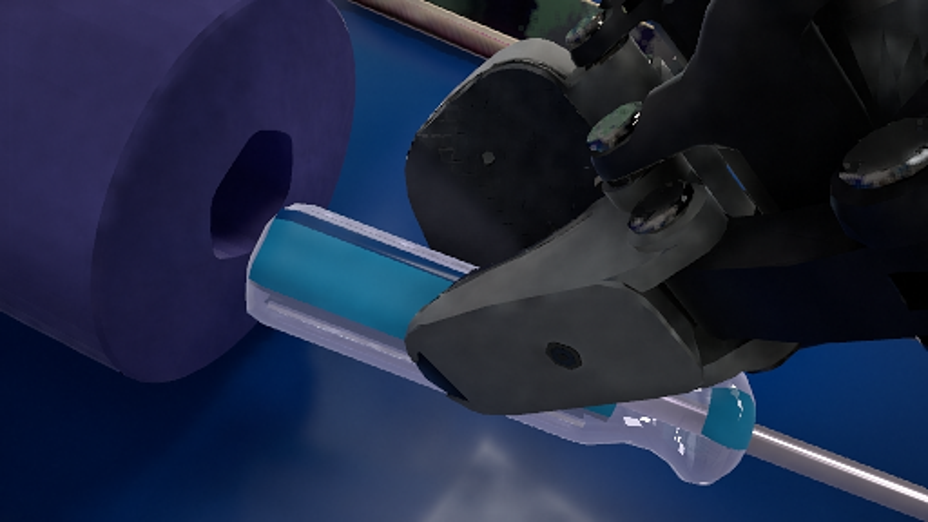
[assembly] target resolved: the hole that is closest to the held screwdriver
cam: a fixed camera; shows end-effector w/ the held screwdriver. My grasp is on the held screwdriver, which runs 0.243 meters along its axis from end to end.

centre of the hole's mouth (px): [254, 195]
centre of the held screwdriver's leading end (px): [263, 253]
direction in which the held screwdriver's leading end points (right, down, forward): [-0.94, -0.35, 0.01]
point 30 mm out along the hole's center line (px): [410, 265]
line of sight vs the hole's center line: 64°
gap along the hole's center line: 3.7 mm
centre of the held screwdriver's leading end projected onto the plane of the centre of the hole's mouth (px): [245, 245]
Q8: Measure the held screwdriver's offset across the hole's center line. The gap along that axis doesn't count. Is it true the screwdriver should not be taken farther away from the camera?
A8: Yes
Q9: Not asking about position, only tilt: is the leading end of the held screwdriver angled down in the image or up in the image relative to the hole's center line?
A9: down
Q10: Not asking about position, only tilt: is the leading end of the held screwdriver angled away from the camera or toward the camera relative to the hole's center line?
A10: toward
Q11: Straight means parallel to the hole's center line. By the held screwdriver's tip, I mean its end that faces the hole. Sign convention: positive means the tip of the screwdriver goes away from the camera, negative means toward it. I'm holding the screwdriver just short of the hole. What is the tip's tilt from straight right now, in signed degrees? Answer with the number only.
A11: -8
